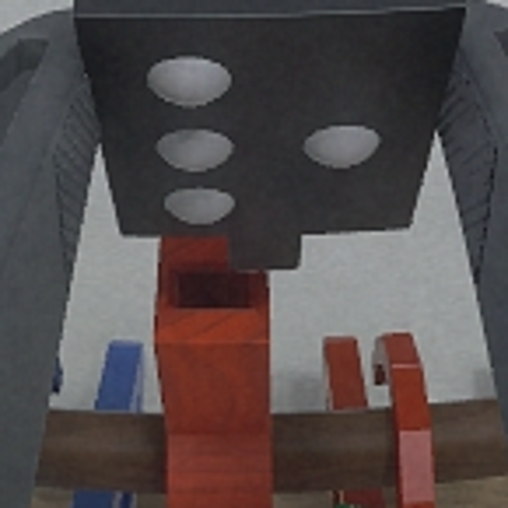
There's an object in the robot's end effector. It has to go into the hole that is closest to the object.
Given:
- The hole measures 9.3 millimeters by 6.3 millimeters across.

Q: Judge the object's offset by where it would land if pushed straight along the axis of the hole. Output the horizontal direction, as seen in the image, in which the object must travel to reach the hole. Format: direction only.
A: left
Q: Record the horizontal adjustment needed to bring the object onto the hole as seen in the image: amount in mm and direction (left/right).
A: 6.2 mm left
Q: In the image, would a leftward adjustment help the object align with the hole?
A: Yes
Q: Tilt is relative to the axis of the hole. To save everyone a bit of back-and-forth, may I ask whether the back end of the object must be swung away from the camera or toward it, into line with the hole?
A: Away
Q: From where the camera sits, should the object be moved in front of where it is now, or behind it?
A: behind
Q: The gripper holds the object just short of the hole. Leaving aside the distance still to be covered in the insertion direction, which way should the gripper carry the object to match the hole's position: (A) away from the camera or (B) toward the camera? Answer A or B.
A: A
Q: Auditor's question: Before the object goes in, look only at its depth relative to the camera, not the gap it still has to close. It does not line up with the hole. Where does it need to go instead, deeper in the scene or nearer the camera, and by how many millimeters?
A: Deeper in the scene, 4.2 mm
